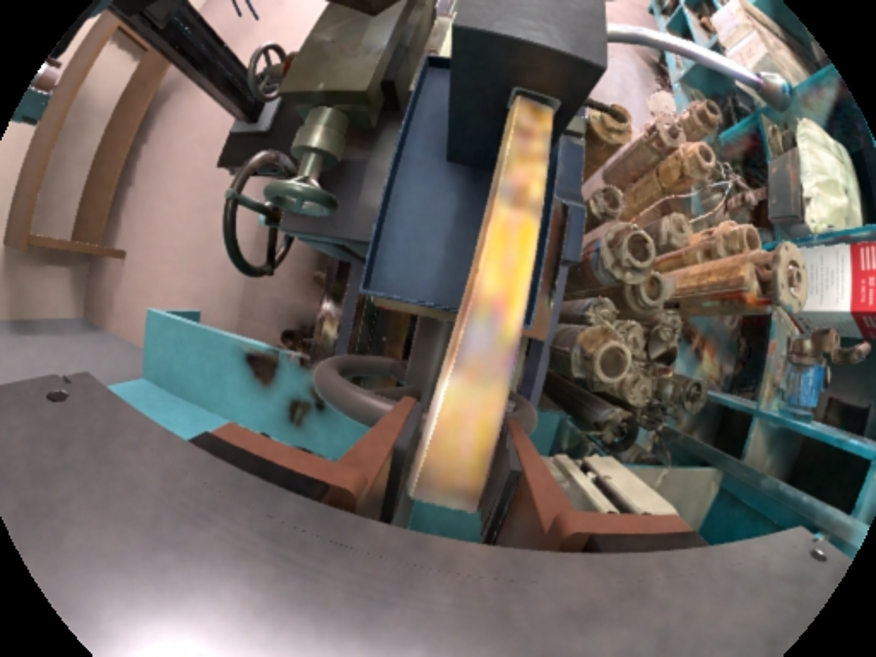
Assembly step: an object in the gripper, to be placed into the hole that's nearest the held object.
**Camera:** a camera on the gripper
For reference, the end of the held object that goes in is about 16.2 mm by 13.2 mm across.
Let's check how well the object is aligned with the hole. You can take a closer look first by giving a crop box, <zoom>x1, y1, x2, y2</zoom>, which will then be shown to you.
<zoom>460, 60, 640, 240</zoom>
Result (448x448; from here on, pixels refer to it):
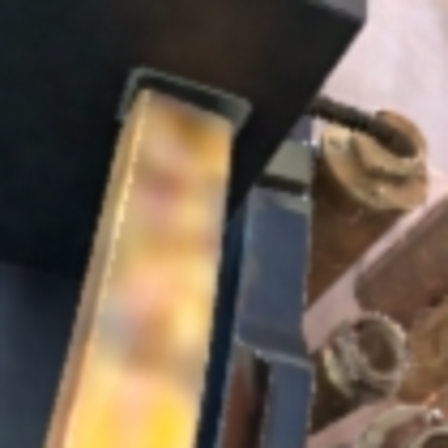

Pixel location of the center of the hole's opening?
(182, 111)

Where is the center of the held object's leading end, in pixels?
(176, 124)

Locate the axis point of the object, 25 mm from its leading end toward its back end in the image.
(156, 234)

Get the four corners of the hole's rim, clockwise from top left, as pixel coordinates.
(140, 71), (244, 103), (219, 148), (123, 119)

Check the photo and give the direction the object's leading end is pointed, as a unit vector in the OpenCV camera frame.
[0.25, -0.96, 0.10]

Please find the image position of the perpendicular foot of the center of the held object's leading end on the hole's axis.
(179, 126)

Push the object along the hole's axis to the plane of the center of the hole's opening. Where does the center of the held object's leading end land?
(179, 109)

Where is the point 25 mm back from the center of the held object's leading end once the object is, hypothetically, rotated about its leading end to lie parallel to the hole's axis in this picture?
(153, 247)

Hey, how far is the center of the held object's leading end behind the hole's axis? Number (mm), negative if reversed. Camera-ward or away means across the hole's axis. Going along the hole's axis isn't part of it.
-0.3

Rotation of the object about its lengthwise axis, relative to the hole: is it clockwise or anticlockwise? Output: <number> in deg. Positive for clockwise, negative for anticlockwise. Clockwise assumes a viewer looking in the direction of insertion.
5

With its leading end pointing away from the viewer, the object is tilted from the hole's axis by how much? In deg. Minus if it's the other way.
8

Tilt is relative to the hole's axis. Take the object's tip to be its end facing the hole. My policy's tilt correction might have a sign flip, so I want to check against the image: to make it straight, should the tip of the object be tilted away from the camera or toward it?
The tip should be tilted toward the camera.

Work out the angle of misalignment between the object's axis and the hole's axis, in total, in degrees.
8

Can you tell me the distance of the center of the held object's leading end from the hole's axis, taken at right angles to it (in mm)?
0.6
